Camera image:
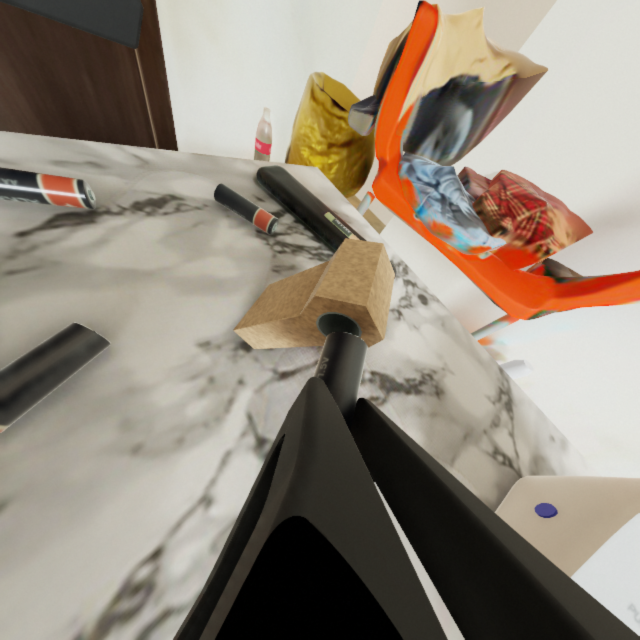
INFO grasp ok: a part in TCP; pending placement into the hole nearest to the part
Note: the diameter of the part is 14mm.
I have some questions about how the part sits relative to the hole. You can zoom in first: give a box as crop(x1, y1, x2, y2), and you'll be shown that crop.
crop(280, 300, 400, 420)
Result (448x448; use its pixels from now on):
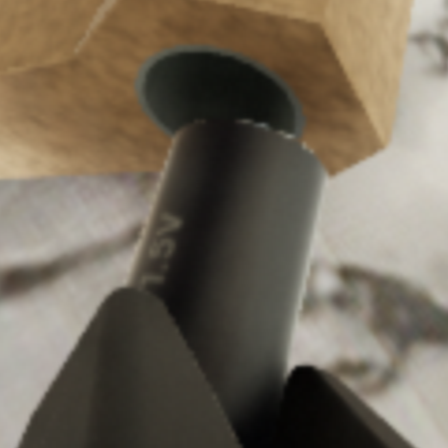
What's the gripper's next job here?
Swing the part's tail end 8 degrees toward the viewer, pivoting on its leading end. Move the part 4.3 mm to the left and 1.9 mm away from the viewer. Then guide it straight in.
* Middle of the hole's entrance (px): (217, 107)
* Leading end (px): (249, 157)
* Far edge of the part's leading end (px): (237, 187)
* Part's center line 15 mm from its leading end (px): (205, 320)
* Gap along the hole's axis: 5.6 mm
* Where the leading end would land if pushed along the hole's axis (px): (264, 110)
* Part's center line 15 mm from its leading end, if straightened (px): (202, 310)
